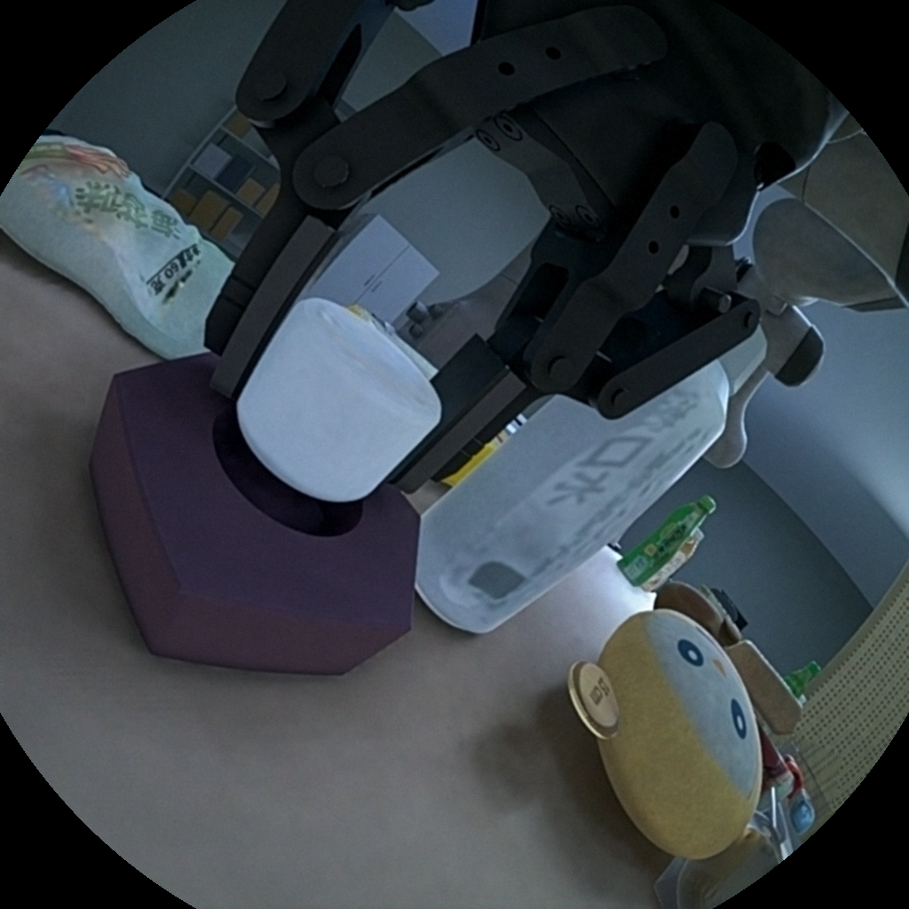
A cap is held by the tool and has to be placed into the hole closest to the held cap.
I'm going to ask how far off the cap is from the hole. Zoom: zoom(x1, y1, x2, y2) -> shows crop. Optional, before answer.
zoom(130, 270, 410, 550)
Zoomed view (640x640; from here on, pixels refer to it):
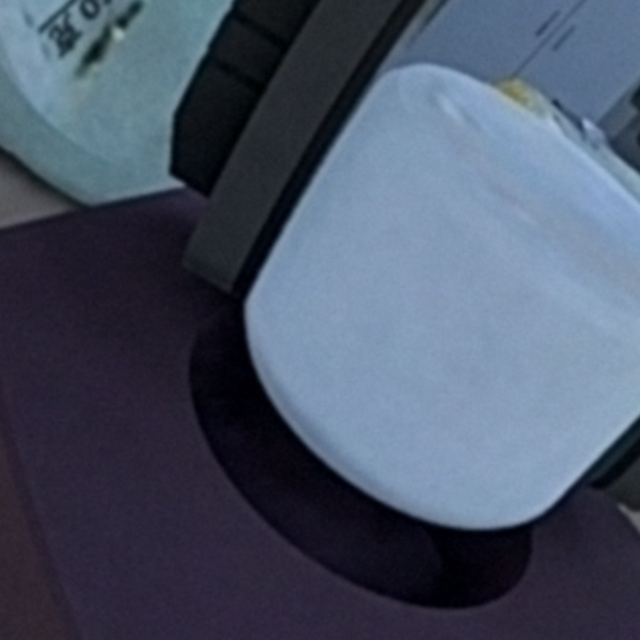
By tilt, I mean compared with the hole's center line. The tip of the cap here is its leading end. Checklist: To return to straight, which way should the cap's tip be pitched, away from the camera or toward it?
The tip should be pitched 5° toward the camera.
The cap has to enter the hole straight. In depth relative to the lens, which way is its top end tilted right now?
Toward the lens
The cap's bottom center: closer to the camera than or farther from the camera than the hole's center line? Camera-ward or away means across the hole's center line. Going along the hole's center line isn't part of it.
Farther
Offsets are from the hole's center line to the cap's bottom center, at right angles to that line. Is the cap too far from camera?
Yes
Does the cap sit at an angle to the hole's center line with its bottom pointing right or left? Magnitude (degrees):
Right, 1°
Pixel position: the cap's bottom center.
(409, 380)
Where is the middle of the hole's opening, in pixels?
(372, 437)
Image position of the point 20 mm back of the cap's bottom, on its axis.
(528, 229)
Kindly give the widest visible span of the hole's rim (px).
407 px
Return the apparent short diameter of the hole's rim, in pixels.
221 px
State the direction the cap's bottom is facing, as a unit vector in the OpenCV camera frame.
[-0.69, 0.65, 0.31]
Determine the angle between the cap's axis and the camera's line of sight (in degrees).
58°
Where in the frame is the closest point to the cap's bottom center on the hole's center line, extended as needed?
(393, 410)
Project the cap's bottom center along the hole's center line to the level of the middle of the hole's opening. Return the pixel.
(389, 405)
